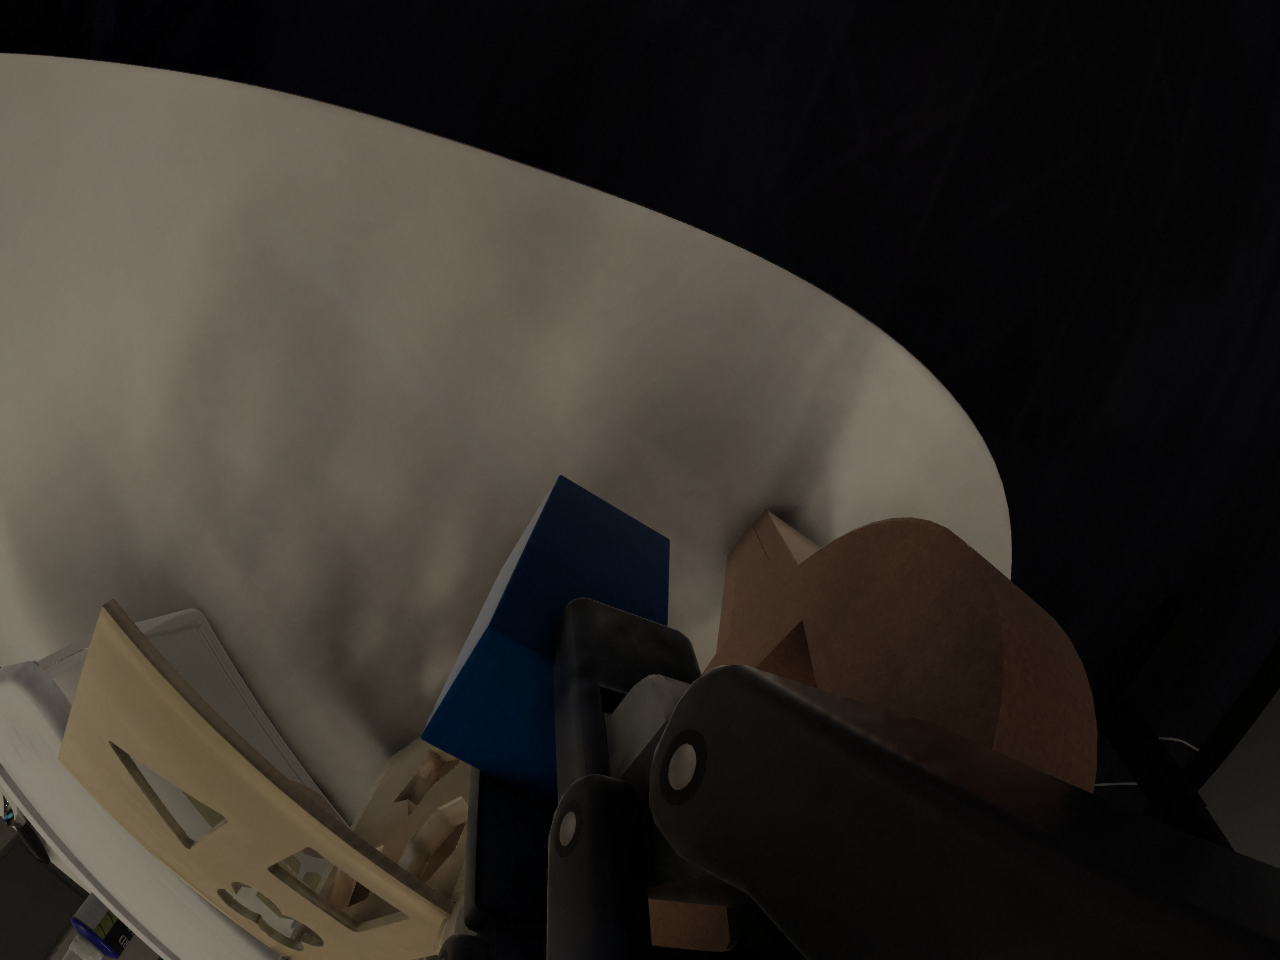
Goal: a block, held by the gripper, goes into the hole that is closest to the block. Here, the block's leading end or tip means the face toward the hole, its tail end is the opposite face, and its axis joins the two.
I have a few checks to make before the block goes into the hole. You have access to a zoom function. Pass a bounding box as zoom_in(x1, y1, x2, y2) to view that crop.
zoom_in(430, 280, 1110, 960)
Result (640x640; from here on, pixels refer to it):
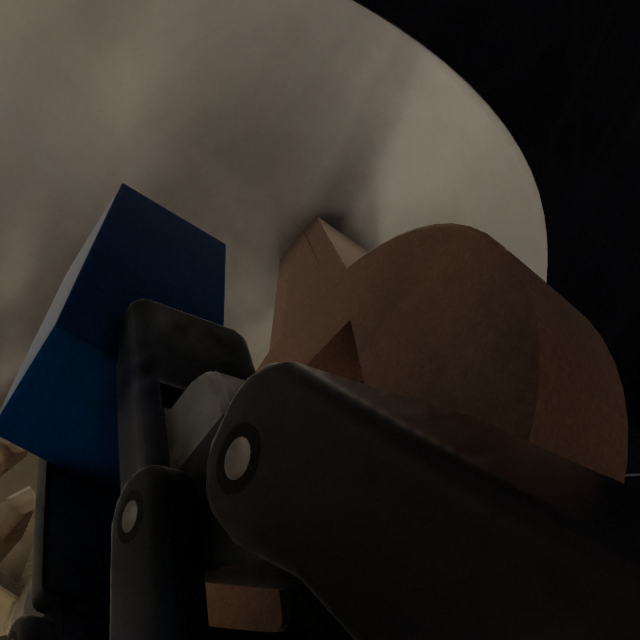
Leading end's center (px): [186, 358]
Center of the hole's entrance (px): [317, 441]
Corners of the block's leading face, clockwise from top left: [227, 244], [222, 413], [133, 503], [165, 326]
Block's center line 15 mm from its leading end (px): [124, 325]
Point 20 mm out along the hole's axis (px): [247, 403]
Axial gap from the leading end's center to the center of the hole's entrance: 37.1 mm
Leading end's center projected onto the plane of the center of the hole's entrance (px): [322, 435]
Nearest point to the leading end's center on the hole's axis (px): [181, 366]
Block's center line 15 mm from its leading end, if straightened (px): [125, 322]
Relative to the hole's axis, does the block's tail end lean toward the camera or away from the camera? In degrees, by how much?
Toward, 1.3 degrees
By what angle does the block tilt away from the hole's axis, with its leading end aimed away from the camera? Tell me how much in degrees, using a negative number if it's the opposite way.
1.3
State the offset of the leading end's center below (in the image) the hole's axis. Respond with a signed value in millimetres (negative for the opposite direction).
-1.9
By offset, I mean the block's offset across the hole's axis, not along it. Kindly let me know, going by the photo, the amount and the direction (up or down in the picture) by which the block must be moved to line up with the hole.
Down, 1.9 mm
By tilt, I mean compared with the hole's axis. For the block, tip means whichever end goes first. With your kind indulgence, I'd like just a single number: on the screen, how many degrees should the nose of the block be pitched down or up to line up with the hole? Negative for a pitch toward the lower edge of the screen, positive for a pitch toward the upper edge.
-2.8°
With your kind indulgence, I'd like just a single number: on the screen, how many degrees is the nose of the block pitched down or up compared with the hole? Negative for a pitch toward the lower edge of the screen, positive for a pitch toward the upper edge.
+2.8°
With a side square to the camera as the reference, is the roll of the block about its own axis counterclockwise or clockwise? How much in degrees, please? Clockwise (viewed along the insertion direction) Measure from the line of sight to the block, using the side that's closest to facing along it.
Clockwise, 35.3 degrees
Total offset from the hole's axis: 1.9 mm
